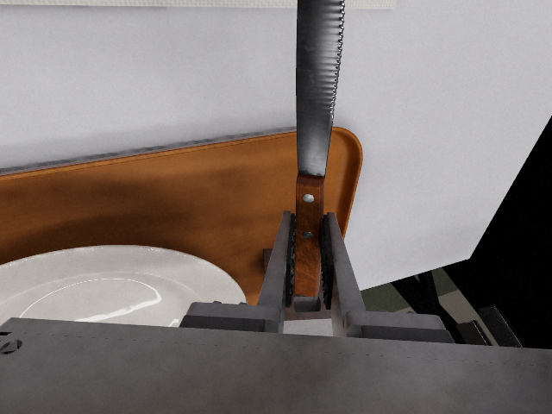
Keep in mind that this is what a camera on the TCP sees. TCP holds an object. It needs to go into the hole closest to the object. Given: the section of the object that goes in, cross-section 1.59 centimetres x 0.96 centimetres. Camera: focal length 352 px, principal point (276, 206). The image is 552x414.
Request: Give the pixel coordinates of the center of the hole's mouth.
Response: (307, 304)

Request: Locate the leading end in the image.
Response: (306, 290)

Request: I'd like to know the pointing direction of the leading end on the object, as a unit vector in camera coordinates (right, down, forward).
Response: [0.04, 0.72, 0.69]

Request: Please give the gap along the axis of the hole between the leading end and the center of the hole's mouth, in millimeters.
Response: 15 mm

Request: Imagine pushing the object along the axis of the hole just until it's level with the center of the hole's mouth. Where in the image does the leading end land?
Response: (305, 304)

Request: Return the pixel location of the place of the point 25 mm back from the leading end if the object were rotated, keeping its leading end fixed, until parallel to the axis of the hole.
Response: (310, 264)

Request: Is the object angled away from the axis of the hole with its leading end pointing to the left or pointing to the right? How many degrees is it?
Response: right, 3°

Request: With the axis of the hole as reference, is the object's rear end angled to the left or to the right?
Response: left

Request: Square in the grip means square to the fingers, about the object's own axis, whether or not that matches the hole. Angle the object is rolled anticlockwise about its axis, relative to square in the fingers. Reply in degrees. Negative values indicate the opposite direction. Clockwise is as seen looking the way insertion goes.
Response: -9

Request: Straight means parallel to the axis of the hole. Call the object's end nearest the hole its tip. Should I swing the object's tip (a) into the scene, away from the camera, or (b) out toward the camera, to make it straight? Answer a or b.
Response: b

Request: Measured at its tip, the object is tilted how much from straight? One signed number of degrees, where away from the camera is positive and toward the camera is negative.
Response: +6°

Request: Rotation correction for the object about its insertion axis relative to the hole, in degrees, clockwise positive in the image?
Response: -17

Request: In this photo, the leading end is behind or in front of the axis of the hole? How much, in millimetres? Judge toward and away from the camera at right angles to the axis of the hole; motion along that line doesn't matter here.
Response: in front, 1 mm
